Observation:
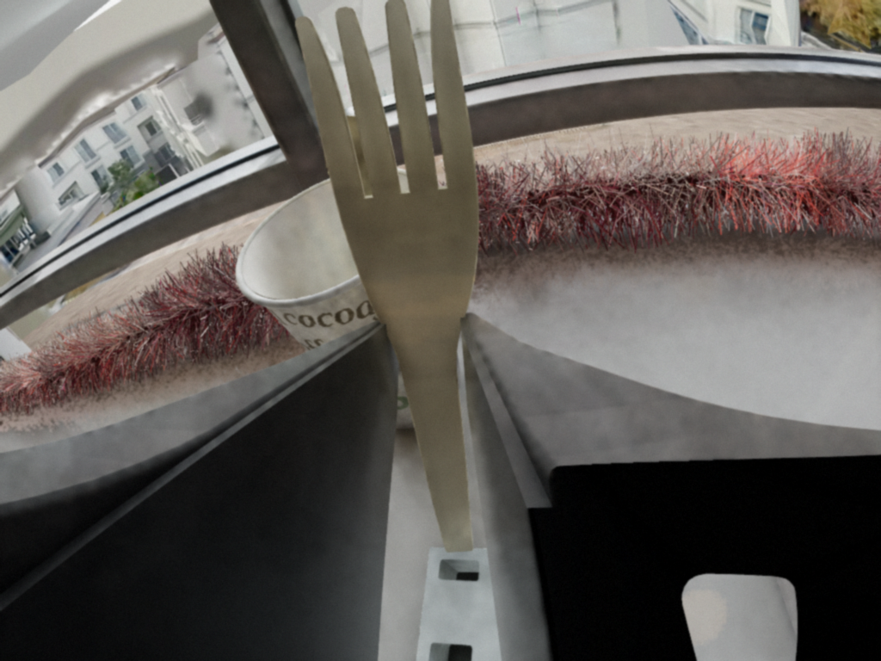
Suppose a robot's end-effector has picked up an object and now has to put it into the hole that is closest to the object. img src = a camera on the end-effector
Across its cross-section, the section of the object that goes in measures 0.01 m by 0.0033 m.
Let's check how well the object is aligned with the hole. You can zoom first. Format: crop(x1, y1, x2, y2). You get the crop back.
crop(410, 500, 510, 600)
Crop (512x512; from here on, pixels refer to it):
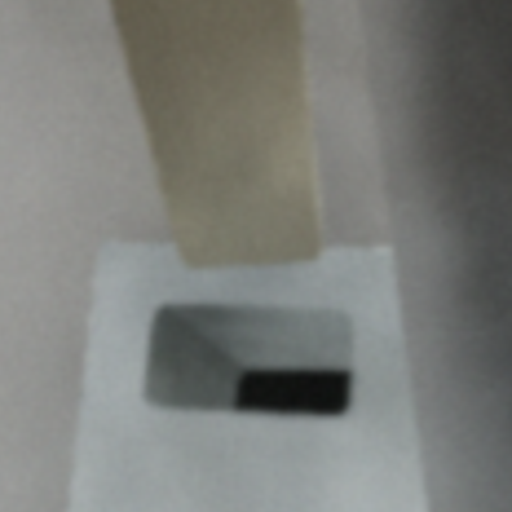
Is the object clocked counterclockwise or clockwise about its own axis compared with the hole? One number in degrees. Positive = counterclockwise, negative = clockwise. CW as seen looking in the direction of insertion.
8
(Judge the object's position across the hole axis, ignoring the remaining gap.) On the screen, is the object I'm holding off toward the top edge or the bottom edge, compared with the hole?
top
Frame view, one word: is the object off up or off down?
up
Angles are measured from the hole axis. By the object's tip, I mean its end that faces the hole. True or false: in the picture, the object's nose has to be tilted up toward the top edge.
True
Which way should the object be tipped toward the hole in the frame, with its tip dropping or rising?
rising
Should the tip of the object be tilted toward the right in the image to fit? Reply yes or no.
yes
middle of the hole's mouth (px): (248, 358)
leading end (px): (252, 245)
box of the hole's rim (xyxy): [141, 301, 356, 415]
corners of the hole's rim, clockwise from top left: (152, 301), (356, 307), (348, 415), (141, 406)
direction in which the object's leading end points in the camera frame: [0.10, 0.78, 0.62]
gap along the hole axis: 7.6 mm
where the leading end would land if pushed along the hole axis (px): (276, 269)
